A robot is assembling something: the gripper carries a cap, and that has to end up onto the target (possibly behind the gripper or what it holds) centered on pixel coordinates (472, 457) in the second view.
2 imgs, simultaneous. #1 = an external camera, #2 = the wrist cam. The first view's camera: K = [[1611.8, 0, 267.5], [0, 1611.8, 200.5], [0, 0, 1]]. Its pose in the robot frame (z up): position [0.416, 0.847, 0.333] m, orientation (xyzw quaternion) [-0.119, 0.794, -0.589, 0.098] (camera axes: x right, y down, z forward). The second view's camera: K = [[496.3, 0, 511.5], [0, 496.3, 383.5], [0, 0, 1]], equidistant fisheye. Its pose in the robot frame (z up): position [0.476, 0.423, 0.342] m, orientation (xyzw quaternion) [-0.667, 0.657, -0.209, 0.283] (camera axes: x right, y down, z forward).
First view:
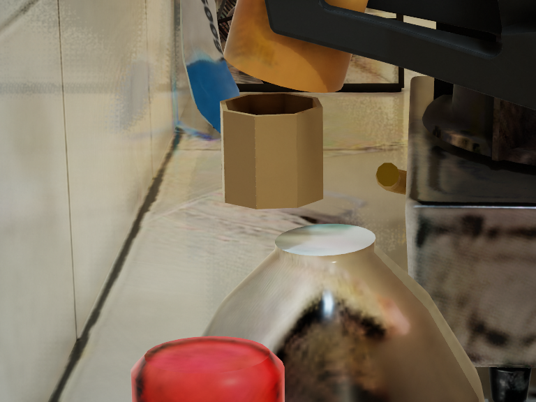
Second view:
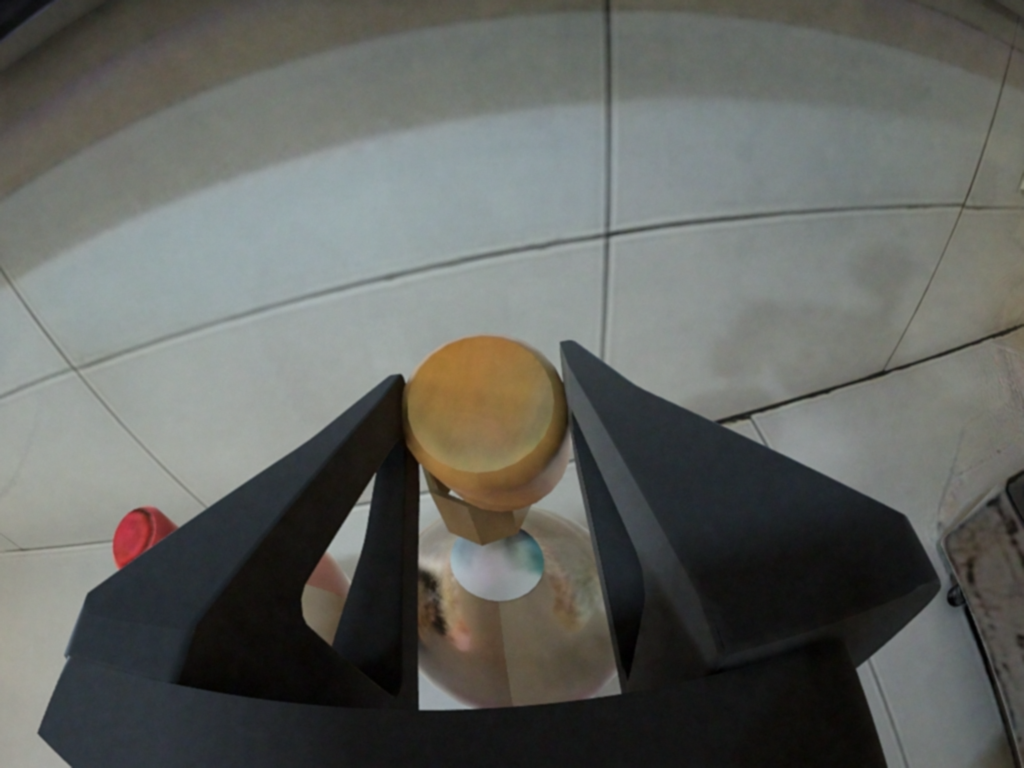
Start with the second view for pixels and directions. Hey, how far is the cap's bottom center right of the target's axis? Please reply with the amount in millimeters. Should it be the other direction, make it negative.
8

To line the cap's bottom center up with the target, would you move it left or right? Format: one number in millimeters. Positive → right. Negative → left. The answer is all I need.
-8

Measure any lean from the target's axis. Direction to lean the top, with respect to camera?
Away from the camera.

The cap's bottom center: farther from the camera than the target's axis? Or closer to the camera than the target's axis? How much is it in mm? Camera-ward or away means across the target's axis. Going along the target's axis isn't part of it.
3 mm closer

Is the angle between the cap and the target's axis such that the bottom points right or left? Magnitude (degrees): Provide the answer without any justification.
3.1° right

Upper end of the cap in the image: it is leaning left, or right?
left
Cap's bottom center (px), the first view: [283, 69]
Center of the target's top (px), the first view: [270, 103]
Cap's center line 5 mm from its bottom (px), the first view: [288, 52]
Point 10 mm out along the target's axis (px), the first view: [270, 67]
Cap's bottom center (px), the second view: [501, 444]
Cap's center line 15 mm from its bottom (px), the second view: [494, 423]
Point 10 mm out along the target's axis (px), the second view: [465, 436]
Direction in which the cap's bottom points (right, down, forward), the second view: [0.08, 0.41, 0.91]
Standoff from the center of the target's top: 8 mm
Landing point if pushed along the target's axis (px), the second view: [504, 460]
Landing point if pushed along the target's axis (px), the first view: [283, 96]
